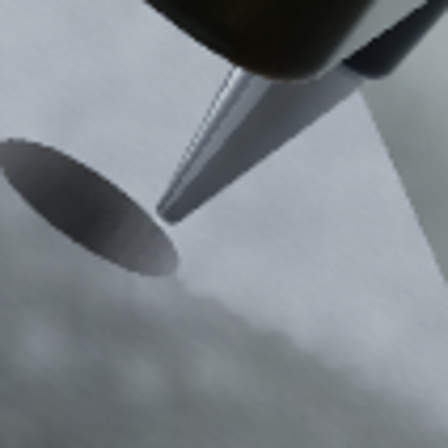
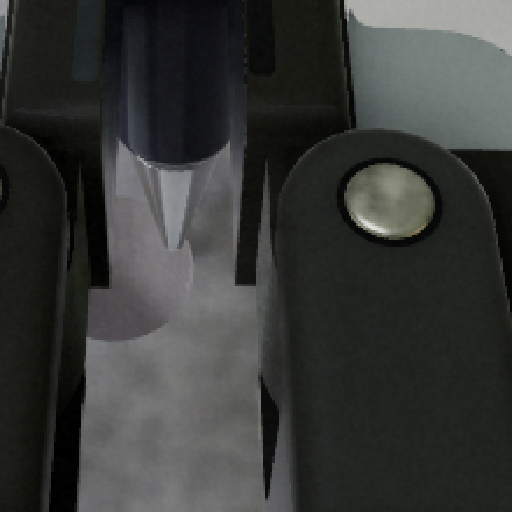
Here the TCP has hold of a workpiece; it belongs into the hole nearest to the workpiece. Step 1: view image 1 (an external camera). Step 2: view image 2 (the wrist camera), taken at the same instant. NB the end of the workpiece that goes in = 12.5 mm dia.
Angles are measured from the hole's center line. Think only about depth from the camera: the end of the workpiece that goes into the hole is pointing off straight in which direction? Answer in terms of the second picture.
Toward the camera
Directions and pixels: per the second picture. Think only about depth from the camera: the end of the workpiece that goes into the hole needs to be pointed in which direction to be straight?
Away from the camera
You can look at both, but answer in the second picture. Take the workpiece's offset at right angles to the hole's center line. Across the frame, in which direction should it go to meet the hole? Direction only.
left
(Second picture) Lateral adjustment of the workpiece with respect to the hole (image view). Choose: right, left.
Left
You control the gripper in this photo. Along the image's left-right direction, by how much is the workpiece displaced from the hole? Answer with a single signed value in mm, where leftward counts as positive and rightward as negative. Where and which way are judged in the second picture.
-6.8 mm
